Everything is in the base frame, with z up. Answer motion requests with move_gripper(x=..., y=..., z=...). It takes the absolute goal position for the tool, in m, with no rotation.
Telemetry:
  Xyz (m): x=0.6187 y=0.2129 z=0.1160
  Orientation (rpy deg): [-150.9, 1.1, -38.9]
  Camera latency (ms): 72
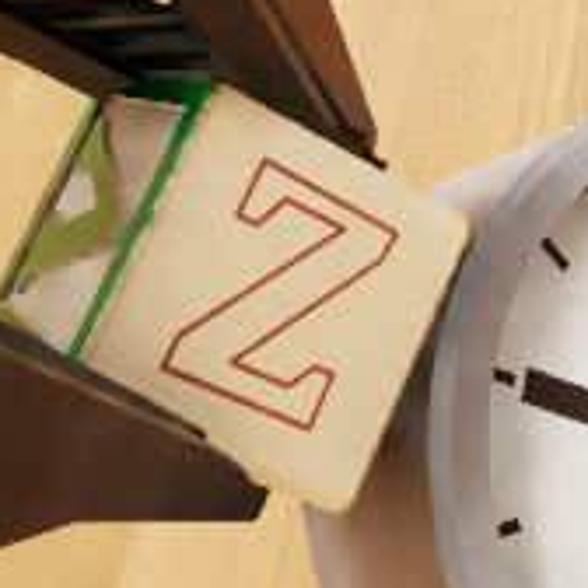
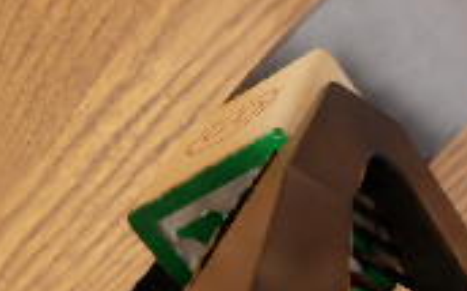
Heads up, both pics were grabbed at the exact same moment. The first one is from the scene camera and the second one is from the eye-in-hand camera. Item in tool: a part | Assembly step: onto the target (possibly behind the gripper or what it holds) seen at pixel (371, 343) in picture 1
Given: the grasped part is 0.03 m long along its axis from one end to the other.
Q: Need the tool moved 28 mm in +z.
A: move_gripper(x=0.6187, y=0.2129, z=0.1440)
